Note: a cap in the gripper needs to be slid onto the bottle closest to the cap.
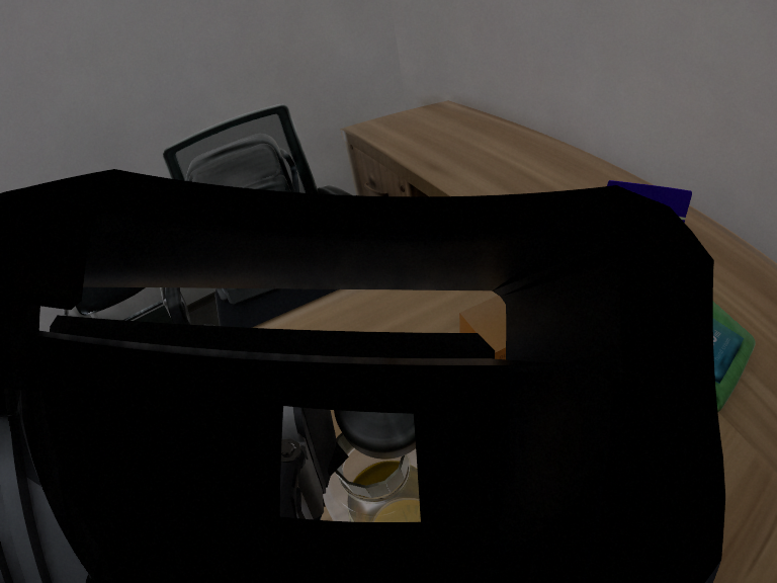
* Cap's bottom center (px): (385, 414)
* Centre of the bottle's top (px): (367, 452)
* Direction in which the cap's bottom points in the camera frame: [0.05, 0.57, 0.82]
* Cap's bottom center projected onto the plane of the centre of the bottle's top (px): (390, 430)

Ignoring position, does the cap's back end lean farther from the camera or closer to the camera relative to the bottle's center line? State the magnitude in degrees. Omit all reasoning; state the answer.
Closer, 13°

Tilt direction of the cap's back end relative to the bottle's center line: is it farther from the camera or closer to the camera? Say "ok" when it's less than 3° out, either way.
Closer

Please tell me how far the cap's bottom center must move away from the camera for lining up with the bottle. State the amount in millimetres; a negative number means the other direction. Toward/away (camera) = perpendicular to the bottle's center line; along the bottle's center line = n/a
-6.8

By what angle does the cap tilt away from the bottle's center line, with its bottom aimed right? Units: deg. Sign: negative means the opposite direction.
0
